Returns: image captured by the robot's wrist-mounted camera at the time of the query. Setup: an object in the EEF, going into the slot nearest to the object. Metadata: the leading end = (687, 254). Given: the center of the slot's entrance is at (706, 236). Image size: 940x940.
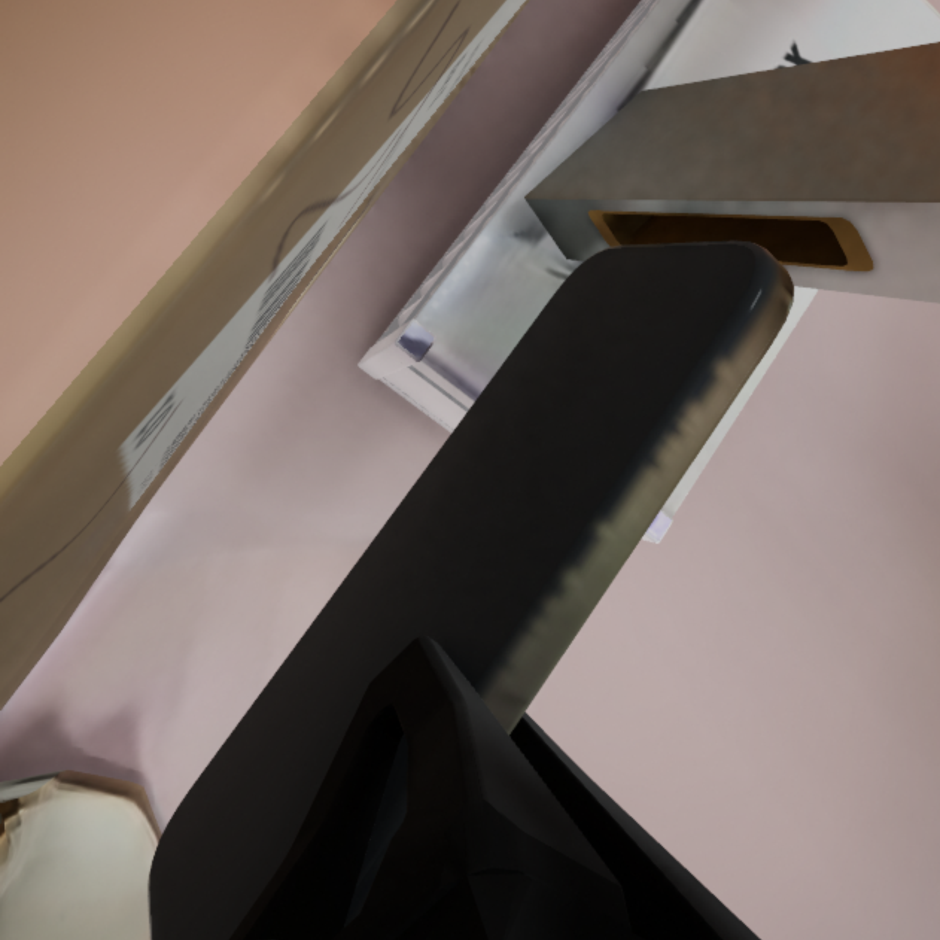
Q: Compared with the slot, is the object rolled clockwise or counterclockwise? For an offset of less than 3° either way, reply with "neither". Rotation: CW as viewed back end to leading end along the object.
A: counterclockwise
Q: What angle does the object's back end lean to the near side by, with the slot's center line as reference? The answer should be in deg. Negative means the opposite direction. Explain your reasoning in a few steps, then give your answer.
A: If it were straight, the object would be seen about 64° from end-on
It's seen about 69° from end-on
Its back end leans 69 - 64 = 5° to the far side, so its leading end points to the near side
Answer: -5
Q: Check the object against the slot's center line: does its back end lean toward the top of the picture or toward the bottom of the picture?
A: down
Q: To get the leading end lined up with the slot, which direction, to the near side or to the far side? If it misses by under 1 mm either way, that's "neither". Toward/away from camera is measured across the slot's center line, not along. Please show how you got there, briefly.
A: Leading end at (687, 254), slot at (706, 236)
Gap along the axis ≈ 9.5 mm
Pushed straight in, it lands at (716, 225)
Its miss has a component of 14.9 px to the near side
Scale that way ≈ 2.22 px/mm
Offset = 14.9 / 2.22 = 6.7 mm
Answer: far side
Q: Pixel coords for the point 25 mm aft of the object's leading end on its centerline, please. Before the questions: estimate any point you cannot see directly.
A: (620, 349)
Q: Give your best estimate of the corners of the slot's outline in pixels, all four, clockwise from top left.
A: (599, 213), (827, 220), (851, 267), (621, 247)
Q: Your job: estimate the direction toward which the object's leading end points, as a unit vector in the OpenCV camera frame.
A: [0.57, -0.80, 0.19]
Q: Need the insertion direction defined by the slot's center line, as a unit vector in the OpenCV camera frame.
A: [0.68, -0.68, 0.27]
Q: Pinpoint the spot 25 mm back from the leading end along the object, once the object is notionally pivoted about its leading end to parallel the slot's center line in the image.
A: (607, 334)
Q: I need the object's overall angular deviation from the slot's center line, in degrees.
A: 11
